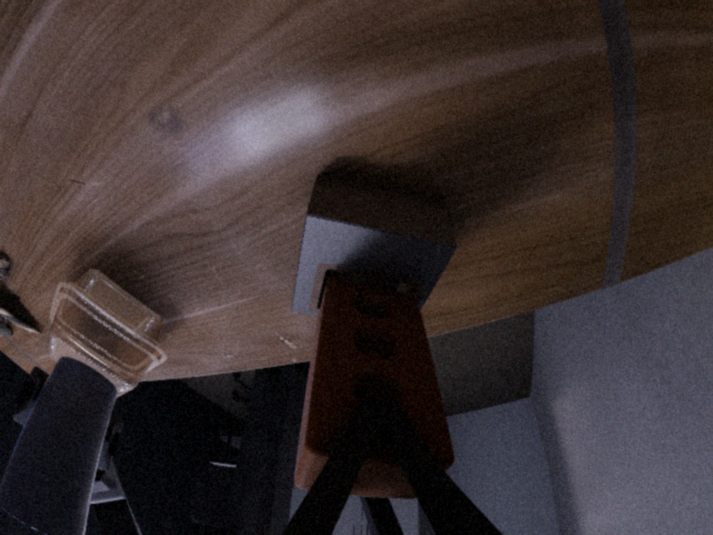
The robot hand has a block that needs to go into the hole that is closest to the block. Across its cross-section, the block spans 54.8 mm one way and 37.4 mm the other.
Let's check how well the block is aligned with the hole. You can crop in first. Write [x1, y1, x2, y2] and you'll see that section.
[230, 210, 540, 520]
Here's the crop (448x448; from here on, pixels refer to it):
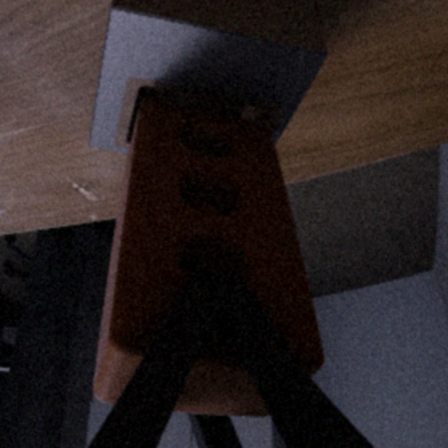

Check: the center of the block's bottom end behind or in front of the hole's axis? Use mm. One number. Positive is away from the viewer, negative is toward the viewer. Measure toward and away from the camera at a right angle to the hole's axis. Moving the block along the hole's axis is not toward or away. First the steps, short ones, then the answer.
Leading end at (196, 143), hole at (195, 127)
Gap along the axis ≈ 7.4 mm
Pushed straight in, it lands at (196, 130)
Its miss has a component of 2.5 px away from the viewer
Scale that way ≈ 1.51 px/mm
Offset = 2.5 / 1.51 = 1.7 mm
So: 1.7

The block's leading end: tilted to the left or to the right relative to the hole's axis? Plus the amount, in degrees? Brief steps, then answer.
Leading end at (196, 143)
50 mm back along its center line: (199, 229)
If it were straight, that would be at (193, 249)
The difference has a component of 4.9 px to the right
At about 2.85 px/mm, that's 4.9 / 2.85 = 1.7 mm
Its rear end leans asin(1.7 / 50) = 2° that way, so its leading end points to the left
So: 2° left

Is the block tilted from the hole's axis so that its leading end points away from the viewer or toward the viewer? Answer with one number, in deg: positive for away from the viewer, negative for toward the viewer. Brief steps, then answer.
If it were straight, the block would be seen about 51° from end-on
It's seen about 36° from end-on
Its rear end leans 51 - 36 = 15° toward the viewer, so its leading end points away from the viewer
So: 15

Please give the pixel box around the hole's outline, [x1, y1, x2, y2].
[125, 84, 271, 163]

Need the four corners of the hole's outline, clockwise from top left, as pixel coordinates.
(139, 84), (271, 110), (242, 163), (125, 143)

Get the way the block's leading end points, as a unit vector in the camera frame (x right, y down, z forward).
[0.00, -0.49, 0.87]
